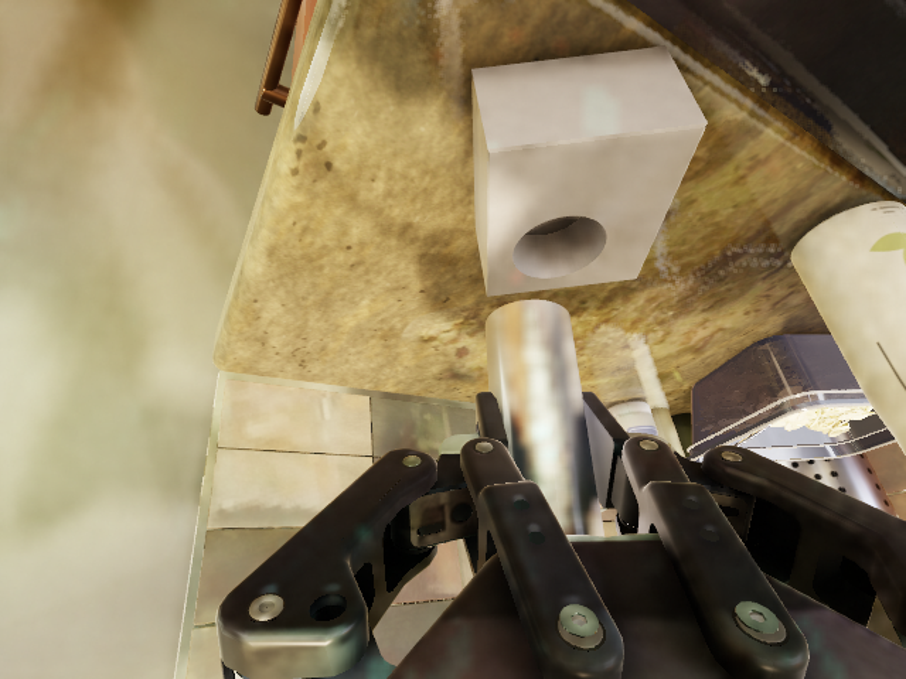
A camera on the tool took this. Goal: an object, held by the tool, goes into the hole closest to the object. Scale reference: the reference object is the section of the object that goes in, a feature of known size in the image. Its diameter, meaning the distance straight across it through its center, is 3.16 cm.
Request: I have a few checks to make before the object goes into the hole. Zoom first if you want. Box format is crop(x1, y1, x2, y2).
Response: crop(320, 140, 770, 590)
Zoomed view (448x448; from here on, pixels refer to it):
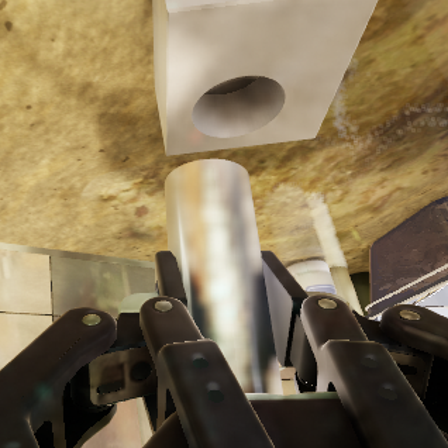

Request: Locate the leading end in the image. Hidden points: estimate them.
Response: (206, 180)

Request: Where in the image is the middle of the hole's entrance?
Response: (238, 109)

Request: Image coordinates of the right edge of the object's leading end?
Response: (248, 173)

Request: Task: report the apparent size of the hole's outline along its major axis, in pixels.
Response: 97 px

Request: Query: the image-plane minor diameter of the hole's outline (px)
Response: 57 px

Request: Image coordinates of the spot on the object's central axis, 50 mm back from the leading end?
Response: (219, 313)

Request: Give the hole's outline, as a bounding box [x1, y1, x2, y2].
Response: [192, 75, 285, 137]

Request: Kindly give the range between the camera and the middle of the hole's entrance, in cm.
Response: 19.4 cm

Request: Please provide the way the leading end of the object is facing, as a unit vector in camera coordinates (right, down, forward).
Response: [-0.02, -0.88, 0.48]

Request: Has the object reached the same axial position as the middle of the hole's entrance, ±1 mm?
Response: No

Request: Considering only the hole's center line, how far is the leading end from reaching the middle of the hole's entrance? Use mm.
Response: 24.7 mm

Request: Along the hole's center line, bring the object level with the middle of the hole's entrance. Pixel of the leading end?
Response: (195, 128)

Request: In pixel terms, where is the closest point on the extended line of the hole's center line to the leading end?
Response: (252, 162)

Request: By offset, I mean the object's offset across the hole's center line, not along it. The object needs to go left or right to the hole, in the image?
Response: Right

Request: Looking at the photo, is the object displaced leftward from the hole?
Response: Yes

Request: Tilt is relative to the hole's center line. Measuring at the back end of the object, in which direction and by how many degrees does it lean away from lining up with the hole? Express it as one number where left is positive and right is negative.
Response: +5.0°

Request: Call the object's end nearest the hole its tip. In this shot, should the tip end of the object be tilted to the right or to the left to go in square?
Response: It should be tilted to the left.

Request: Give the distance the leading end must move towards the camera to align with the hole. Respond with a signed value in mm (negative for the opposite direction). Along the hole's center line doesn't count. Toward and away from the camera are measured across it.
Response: 4.8

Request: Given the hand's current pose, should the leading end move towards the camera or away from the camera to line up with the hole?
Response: Towards
